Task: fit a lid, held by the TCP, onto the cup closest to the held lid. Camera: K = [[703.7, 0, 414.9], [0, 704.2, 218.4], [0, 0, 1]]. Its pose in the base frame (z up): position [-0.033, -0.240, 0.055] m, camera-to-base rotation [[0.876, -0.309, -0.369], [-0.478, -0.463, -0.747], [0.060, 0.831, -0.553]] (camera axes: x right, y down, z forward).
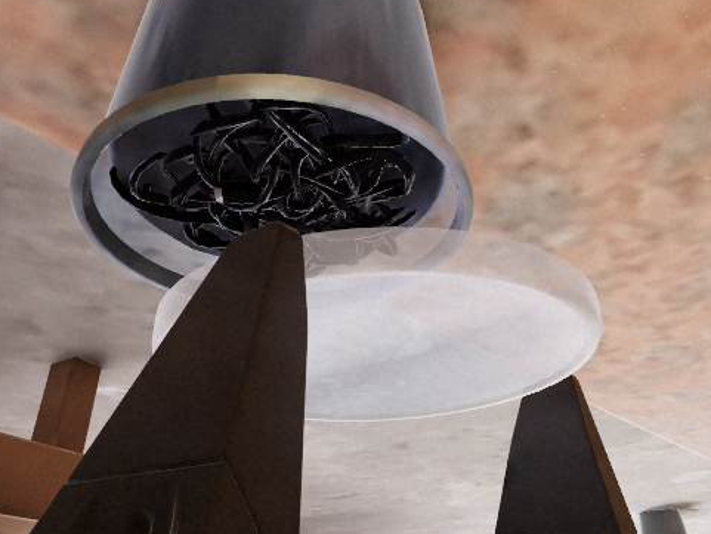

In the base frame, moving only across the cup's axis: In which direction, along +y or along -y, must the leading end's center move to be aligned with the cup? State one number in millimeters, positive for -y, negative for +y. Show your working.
Move right ≈ -19.8 mm, along [0.82, -0.57, 0.00]
Move farther from the camera ≈ -3.0 mm, along [-0.57, -0.82, 0.00]
y: -19.8 × -0.57 + -3.0 × -0.82 = 13.7 mm
So: -13.7
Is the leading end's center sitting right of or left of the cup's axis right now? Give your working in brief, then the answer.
Leading end at (381, 332), cup at (281, 226)
Gap along the axis ≈ 22.2 mm
Pushed straight on, it lands at (377, 235)
Its miss has a component of 96.6 px right
Scale that way ≈ 4.88 px/mm
Offset = 96.6 / 4.88 = 19.8 mm
So: right
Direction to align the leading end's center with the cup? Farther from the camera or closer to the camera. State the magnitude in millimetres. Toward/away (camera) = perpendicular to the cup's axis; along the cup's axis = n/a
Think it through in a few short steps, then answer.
Leading end at (381, 332), cup at (281, 226)
Gap along the axis ≈ 22.2 mm
Pushed straight on, it lands at (377, 235)
Its miss has a component of 7.9 px farther from the camera
Scale that way ≈ 2.63 px/mm
Offset = 7.9 / 2.63 = 3.0 mm
So: 3.0 mm closer
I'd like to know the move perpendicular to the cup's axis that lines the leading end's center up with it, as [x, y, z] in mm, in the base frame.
[-14.6, 13.7, 0.0]
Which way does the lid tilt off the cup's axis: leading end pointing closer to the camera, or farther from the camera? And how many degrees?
3° closer
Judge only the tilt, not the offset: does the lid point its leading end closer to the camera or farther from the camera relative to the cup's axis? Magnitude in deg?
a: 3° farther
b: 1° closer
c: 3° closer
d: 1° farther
c
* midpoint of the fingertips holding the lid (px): (435, 319)
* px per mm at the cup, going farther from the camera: 2.7
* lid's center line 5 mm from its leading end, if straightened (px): (381, 357)
